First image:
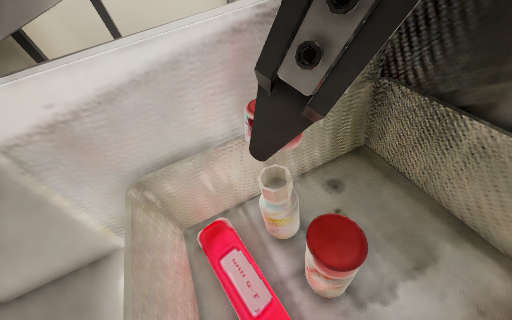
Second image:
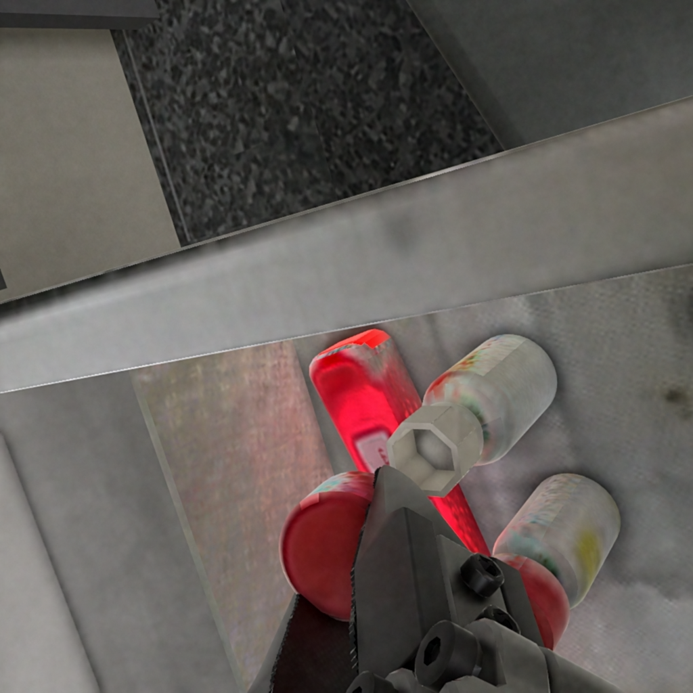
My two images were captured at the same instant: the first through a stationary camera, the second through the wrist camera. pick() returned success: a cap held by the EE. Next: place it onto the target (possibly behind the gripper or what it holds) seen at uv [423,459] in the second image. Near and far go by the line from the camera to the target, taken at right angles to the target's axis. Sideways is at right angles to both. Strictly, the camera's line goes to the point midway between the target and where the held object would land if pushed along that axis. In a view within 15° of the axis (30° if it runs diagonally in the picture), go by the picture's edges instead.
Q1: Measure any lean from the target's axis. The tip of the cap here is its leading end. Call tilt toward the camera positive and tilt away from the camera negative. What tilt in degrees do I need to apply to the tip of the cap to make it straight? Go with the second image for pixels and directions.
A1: +15.7°

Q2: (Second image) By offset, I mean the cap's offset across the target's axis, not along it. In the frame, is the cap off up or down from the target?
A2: down
